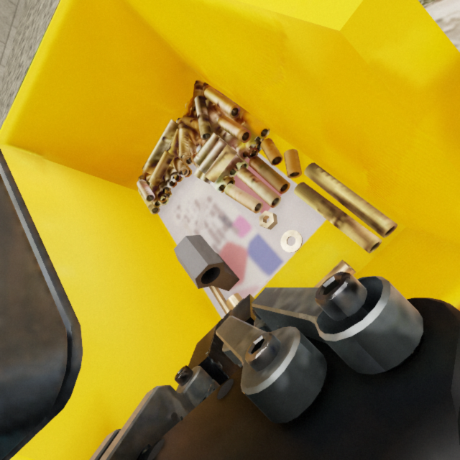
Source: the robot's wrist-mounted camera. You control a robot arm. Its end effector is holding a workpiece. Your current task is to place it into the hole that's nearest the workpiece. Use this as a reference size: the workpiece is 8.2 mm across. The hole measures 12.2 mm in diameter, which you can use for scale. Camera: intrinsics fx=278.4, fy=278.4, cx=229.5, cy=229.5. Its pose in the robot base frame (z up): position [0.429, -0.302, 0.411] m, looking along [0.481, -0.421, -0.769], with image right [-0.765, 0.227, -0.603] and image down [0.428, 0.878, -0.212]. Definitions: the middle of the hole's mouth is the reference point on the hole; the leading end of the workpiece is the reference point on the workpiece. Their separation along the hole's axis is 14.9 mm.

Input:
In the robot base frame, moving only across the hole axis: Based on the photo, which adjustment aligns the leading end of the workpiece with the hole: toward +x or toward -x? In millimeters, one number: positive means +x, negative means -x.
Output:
-1.8
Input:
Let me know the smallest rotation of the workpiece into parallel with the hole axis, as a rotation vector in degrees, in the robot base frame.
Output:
[4, 2, 4]
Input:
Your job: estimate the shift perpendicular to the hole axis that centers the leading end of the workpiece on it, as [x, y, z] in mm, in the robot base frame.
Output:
[-1.8, -1.0, 7.9]
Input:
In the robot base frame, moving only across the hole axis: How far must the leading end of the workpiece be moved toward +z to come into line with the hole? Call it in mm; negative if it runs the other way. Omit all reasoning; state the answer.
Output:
7.9
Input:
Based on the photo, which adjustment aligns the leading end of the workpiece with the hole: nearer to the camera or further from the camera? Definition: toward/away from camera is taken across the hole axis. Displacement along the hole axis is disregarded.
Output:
nearer
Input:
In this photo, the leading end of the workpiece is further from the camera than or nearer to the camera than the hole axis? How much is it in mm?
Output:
further, 8.0 mm
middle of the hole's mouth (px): [210, 275]
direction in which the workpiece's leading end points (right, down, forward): [-0.57, -0.64, 0.52]
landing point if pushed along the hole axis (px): [217, 279]
